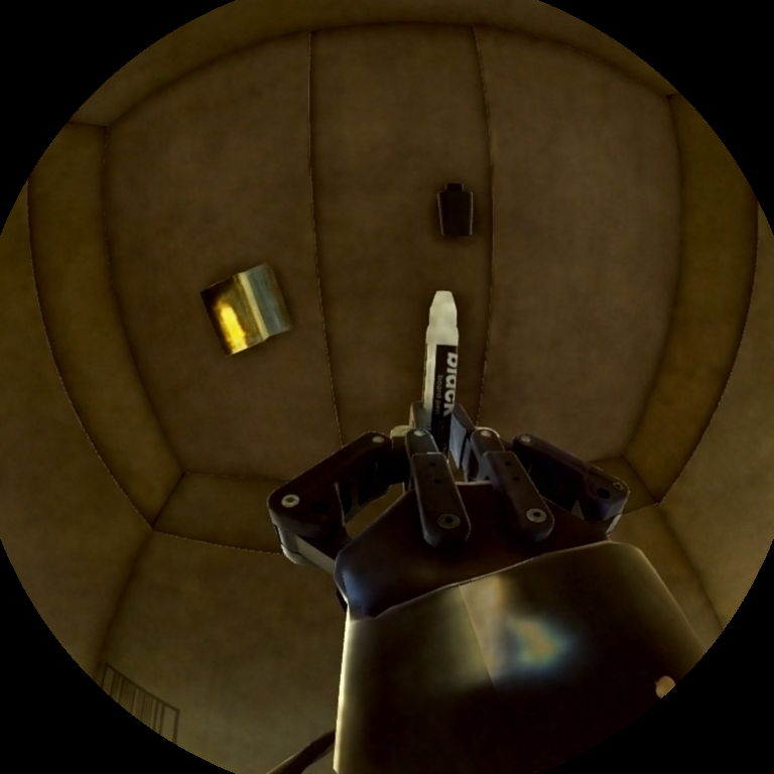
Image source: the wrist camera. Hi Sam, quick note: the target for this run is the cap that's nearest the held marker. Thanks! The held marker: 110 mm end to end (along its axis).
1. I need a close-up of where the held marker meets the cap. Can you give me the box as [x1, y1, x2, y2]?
[350, 200, 530, 380]
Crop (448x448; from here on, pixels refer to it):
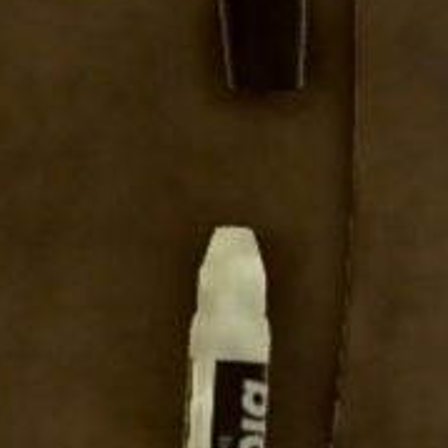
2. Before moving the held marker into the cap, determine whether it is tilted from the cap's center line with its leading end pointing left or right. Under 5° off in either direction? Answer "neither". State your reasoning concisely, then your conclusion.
Leading end at (234, 230)
30 mm back along its center line: (228, 367)
If it were straight, that would be at (232, 358)
The difference has a component of 3.2 px left
At about 4.44 px/mm, that's 3.2 / 4.44 = 0.7 mm
Its back end leans asin(0.7 / 30) = 1° that way, so its leading end points right
=> neither
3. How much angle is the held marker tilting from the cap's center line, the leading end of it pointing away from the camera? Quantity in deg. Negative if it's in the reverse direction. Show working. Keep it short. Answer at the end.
If it were straight, the held marker would be seen about 100° from end-on
It's seen about 79° from end-on
Its back end leans 100 - 79 = 21° towards the camera, so its leading end points away from the camera
=> 21
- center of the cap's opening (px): (265, 86)
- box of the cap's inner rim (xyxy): [230, 85, 299, 88]
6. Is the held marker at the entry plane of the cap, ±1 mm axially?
no
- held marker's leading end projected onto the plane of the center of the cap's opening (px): (231, 86)
